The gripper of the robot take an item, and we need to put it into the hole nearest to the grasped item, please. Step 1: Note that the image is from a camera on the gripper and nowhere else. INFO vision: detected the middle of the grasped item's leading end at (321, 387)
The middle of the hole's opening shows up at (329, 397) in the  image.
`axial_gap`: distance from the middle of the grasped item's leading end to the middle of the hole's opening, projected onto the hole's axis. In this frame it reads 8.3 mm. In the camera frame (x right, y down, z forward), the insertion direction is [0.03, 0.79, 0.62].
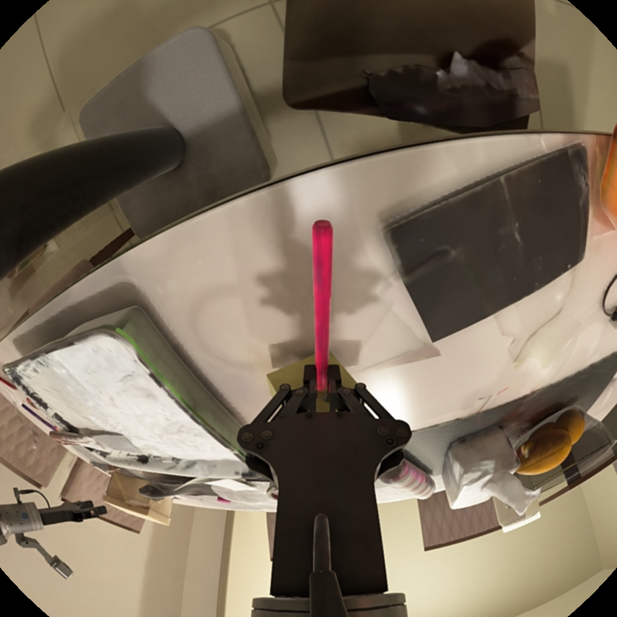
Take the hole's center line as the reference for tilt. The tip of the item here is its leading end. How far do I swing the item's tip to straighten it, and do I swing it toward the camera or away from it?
4°, toward the camera
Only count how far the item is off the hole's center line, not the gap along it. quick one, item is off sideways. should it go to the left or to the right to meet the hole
to the right
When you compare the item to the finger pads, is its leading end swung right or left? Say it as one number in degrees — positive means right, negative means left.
0
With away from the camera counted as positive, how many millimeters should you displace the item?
-3 mm
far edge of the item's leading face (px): (321, 383)
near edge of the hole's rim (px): (329, 402)
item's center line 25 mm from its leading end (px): (321, 368)
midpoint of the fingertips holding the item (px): (321, 368)
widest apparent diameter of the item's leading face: 11 px
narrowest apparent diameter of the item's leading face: 9 px
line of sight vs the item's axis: 32 deg
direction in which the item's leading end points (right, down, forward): [0.03, 0.74, 0.67]
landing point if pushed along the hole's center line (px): (321, 393)
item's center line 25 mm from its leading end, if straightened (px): (321, 366)
